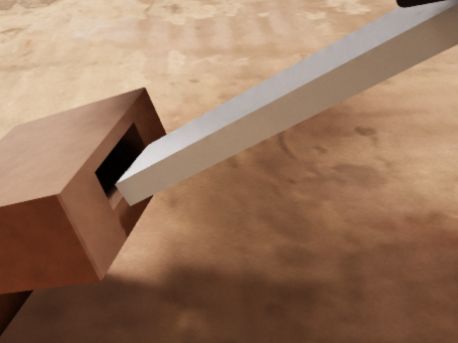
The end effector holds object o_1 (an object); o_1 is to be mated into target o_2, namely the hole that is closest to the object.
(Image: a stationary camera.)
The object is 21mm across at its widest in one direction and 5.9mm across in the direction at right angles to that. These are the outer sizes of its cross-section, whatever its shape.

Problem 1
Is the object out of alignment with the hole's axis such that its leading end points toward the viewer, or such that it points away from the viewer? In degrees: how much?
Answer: away, 5°
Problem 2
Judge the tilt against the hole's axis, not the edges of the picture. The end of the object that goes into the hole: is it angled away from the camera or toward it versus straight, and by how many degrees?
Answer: Away from the camera, 5°
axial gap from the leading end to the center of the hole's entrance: 4 mm
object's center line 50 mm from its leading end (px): (336, 70)
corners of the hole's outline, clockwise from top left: (133, 121), (149, 156), (113, 210), (94, 172)
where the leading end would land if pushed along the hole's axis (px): (125, 177)
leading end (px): (139, 173)
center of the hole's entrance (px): (124, 163)
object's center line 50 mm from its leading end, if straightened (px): (363, 124)
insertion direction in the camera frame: [-0.81, 0.24, 0.54]
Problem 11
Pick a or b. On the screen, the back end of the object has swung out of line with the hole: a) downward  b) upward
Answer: b
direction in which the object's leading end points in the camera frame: [-0.69, 0.44, 0.57]
